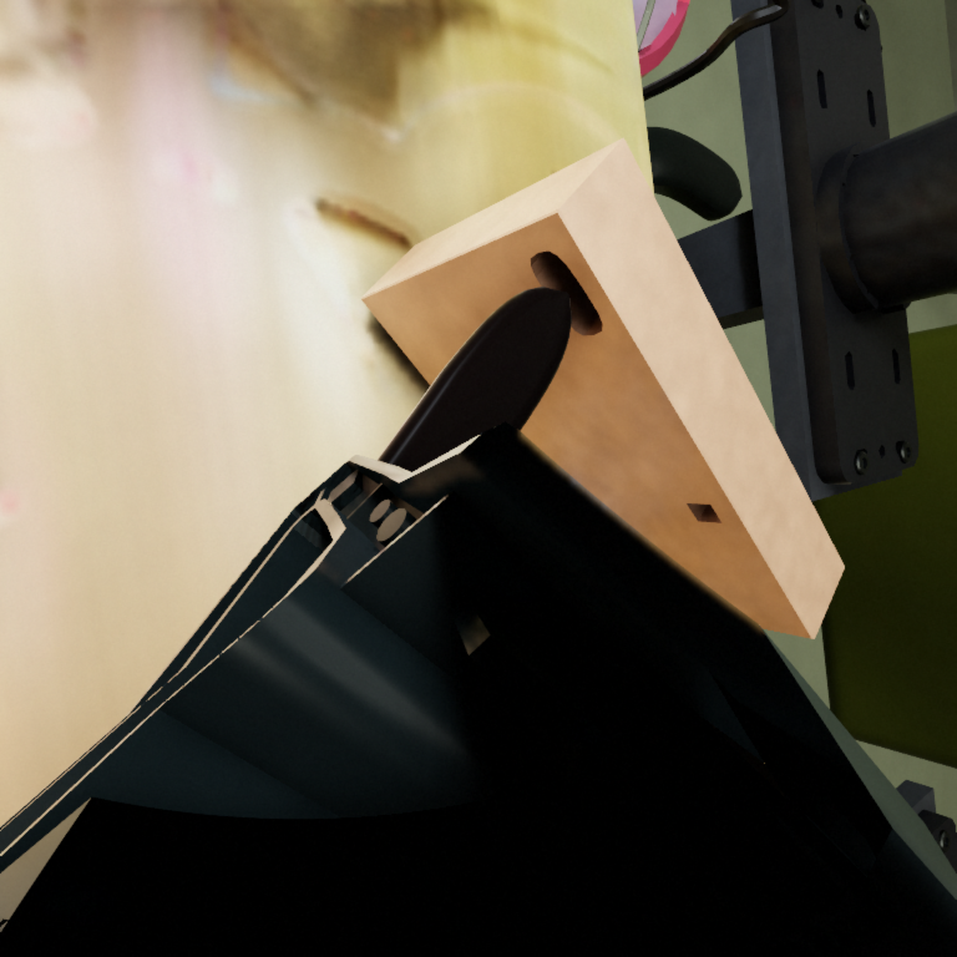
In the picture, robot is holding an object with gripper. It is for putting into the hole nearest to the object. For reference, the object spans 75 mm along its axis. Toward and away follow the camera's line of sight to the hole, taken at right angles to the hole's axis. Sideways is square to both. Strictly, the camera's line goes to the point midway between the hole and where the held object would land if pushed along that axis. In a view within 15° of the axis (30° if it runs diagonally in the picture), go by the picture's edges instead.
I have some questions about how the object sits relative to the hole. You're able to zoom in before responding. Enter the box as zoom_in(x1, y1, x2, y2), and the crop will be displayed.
zoom_in(300, 110, 720, 530)
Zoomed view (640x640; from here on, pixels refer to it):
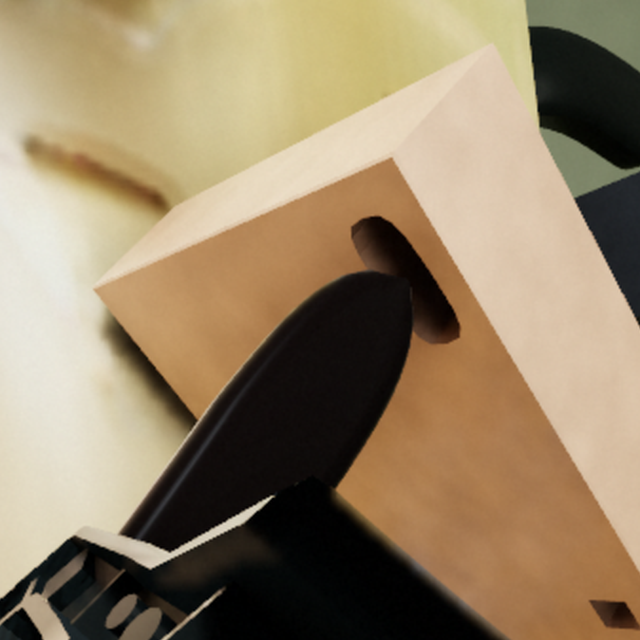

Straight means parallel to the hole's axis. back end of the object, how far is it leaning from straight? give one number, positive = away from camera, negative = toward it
+3°

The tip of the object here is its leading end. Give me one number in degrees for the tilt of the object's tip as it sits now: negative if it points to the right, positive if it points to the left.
+2°

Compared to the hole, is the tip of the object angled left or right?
Left.

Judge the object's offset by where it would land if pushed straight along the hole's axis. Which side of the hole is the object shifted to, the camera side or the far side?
The camera side, 5 mm.

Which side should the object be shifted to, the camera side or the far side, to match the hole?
The far side, 5 mm.

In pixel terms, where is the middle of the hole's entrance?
(406, 283)

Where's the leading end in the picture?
(392, 287)

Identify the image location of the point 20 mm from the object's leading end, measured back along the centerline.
(294, 415)

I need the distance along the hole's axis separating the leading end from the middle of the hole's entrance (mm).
6 mm

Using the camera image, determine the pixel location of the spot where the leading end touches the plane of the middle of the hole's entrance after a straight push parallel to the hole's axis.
(421, 252)
